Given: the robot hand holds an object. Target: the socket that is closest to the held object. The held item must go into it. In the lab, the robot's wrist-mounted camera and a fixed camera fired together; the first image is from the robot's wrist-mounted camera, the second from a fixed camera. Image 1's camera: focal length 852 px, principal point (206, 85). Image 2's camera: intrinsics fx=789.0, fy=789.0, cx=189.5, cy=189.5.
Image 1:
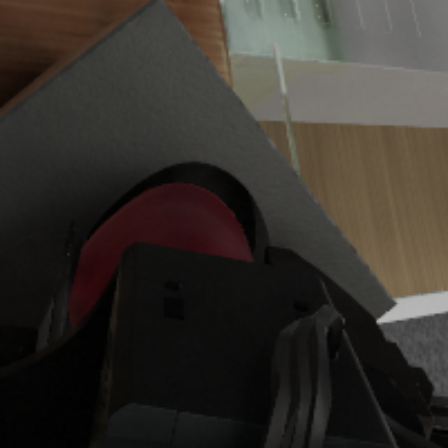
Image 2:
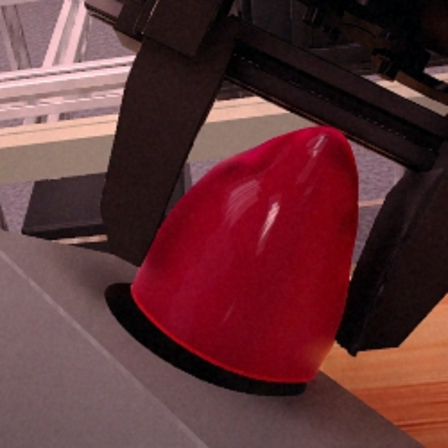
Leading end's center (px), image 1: (167, 276)
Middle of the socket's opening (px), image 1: (181, 260)
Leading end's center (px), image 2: (220, 329)
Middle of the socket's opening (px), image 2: (202, 338)
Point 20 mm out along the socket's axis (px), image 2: (247, 246)
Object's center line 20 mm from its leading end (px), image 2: (265, 240)
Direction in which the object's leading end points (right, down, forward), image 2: [-0.43, 0.89, 0.13]
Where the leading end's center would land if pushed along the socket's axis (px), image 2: (216, 339)
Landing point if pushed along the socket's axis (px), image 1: (167, 273)

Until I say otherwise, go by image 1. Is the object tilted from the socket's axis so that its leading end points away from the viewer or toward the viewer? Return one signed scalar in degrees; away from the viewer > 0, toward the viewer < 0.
+1

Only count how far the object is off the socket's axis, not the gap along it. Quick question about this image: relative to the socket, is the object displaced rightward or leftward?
It's displaced leftward.

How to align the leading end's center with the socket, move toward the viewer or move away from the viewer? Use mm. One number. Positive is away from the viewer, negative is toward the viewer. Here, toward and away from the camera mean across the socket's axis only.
-2.5

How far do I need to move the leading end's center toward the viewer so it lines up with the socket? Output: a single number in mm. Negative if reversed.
+2.5

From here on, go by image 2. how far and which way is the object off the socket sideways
2.4 mm right

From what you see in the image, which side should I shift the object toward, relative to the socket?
The left

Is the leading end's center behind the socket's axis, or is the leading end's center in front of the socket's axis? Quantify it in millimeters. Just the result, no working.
3.7 mm behind

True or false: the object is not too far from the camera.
False
